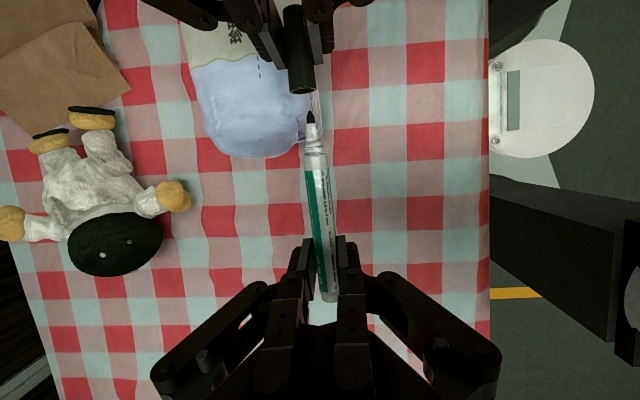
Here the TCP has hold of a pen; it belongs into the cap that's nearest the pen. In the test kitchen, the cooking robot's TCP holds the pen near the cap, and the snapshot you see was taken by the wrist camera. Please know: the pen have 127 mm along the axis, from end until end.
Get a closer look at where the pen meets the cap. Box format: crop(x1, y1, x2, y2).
crop(250, 60, 350, 160)
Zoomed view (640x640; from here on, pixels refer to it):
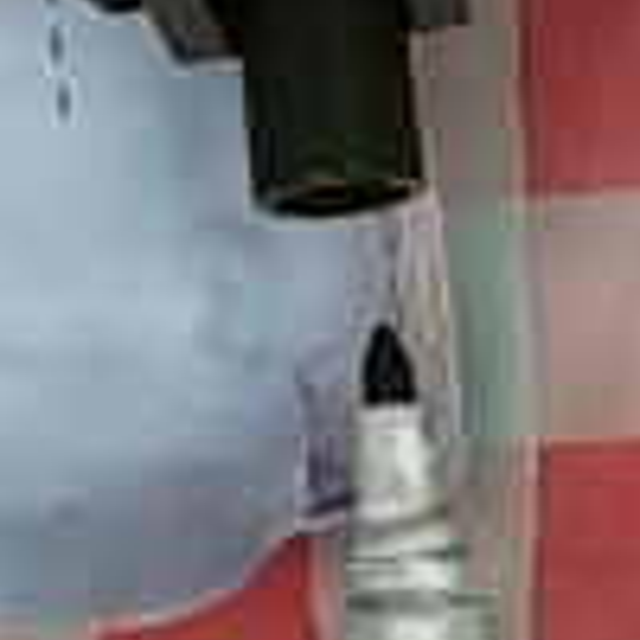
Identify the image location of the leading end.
[381, 325]
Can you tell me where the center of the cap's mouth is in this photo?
[341, 199]
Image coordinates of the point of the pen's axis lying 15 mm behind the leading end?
[400, 486]
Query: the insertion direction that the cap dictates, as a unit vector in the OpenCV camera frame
[-0.11, -0.98, -0.17]
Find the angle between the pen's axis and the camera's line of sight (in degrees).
84
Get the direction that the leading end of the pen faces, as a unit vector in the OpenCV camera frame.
[-0.12, -0.97, -0.21]
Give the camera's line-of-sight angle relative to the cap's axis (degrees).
78
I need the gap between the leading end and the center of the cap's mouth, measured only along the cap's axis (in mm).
11.0
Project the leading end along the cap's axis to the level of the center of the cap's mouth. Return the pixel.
[368, 204]
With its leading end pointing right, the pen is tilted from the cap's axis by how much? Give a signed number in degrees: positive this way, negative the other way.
0
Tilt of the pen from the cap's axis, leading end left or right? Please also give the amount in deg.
0°
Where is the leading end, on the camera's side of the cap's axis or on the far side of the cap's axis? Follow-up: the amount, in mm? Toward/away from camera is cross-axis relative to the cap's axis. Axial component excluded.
Unclear from this view: somewhere between 6.0 mm to the camera's side and 5.0 mm to the far side. A closer look or another angle would help.
